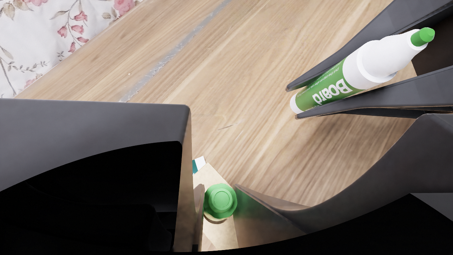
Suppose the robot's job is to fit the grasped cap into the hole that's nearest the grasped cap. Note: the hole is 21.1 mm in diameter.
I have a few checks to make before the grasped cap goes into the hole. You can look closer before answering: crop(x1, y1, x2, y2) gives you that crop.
crop(180, 150, 280, 250)
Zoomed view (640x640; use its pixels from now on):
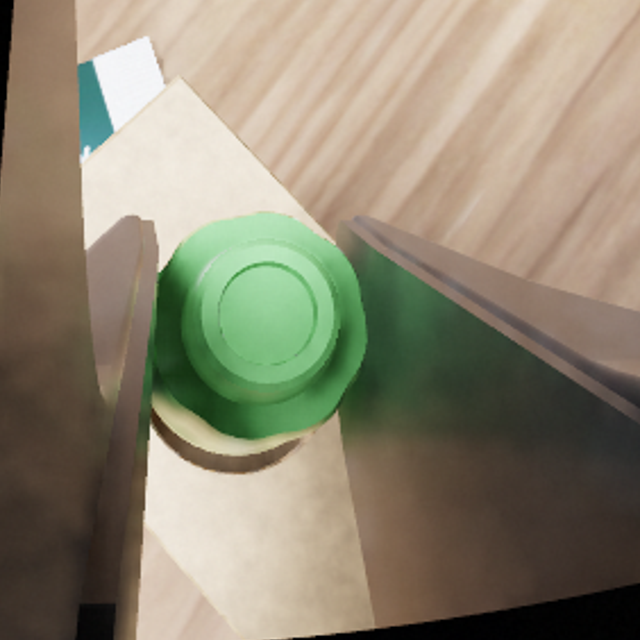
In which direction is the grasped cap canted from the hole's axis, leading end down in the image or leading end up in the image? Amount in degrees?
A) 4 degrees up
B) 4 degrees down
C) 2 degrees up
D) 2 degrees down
D
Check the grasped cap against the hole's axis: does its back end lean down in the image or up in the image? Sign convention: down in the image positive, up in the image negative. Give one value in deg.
-2
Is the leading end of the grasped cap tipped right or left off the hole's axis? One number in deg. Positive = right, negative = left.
-4
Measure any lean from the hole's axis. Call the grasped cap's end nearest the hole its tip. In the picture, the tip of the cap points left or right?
left
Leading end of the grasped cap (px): (237, 348)
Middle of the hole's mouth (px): (235, 366)
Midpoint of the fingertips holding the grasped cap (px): (232, 257)
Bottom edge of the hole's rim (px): (234, 474)
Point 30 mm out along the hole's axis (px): (240, 349)
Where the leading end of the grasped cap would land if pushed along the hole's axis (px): (233, 366)
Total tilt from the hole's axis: 4 degrees
